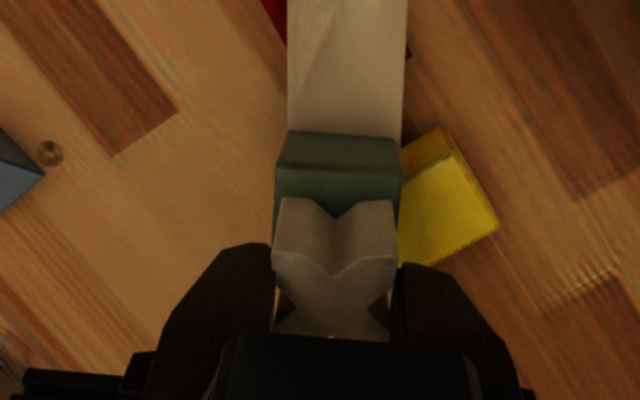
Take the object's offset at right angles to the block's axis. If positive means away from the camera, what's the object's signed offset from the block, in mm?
+3.5 mm
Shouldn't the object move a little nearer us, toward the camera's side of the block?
Yes
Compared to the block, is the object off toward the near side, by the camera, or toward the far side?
Toward the far side, 3.5 mm.
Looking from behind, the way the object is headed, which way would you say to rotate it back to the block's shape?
Clockwise.
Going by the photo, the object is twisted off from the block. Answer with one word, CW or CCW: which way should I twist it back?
CW
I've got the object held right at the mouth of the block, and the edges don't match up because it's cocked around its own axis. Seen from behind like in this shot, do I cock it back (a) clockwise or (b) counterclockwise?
a
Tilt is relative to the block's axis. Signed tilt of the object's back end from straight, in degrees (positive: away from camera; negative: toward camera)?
+6°
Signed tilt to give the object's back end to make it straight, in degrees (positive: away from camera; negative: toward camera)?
-6°
